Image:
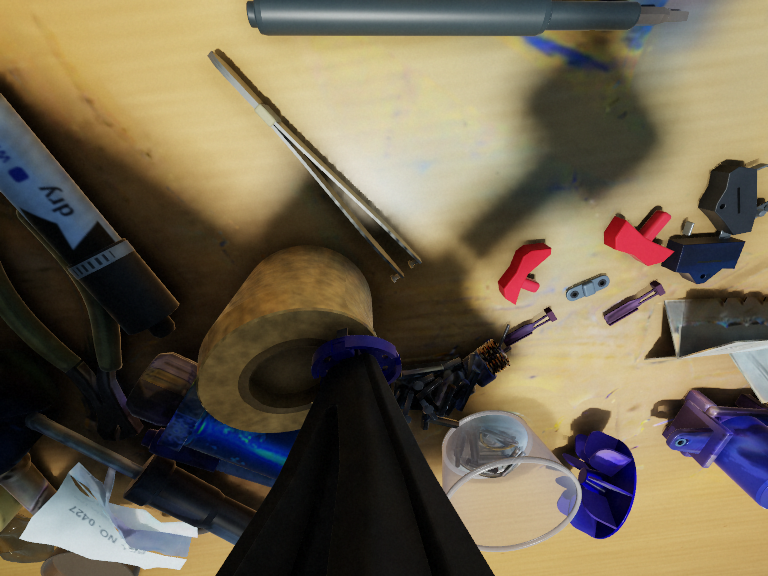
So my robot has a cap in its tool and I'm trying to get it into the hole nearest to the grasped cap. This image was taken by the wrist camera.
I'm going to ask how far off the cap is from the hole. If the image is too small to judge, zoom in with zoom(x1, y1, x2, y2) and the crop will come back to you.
zoom(210, 160, 530, 480)
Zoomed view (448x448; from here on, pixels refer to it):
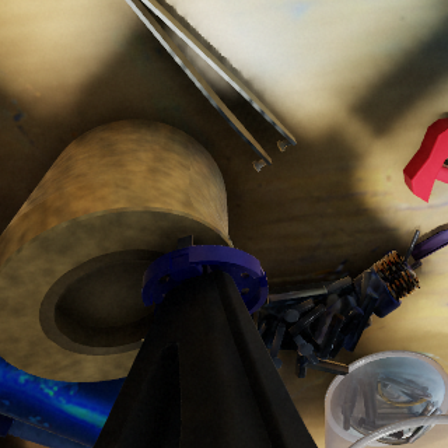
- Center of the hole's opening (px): (122, 306)
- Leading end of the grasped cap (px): (204, 262)
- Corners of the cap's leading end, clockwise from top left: (176, 238), (192, 234), (229, 283), (215, 287)
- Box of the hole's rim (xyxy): [54, 259, 184, 347]
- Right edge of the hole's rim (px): (184, 286)
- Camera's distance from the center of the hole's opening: 12.3 cm
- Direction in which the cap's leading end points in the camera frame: [-0.07, -0.72, 0.69]
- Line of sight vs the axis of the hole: 51°
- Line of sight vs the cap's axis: 56°
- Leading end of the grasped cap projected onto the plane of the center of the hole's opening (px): (202, 257)
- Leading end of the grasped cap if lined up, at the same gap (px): (123, 311)
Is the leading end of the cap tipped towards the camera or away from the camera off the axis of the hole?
Towards
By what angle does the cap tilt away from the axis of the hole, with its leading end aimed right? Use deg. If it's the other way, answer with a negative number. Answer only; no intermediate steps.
+15
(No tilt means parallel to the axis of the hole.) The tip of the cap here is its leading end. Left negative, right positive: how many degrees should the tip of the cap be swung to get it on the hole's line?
-15°
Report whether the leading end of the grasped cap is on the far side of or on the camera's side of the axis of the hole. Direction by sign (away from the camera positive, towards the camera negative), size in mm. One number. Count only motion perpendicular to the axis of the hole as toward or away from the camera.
-7.8
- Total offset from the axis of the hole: 22.0 mm
